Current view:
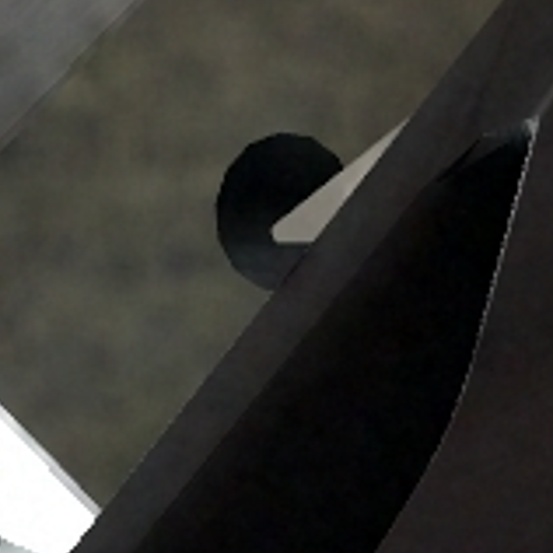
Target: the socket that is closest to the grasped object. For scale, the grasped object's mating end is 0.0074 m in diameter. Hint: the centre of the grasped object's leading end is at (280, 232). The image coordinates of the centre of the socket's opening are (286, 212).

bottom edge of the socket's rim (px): (279, 293)
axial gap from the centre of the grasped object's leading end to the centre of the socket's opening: 3 mm
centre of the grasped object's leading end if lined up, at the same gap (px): (313, 215)
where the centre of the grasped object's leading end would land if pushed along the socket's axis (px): (254, 230)
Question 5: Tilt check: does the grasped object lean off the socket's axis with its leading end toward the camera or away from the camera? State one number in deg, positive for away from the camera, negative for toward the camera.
2
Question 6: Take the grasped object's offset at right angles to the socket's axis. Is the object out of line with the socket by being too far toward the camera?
Yes
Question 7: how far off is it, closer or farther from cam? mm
closer, 2 mm
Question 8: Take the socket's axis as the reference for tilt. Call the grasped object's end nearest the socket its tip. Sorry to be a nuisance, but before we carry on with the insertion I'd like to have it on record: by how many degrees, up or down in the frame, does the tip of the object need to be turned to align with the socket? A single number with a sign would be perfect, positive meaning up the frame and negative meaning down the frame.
+12°
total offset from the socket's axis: 2 mm
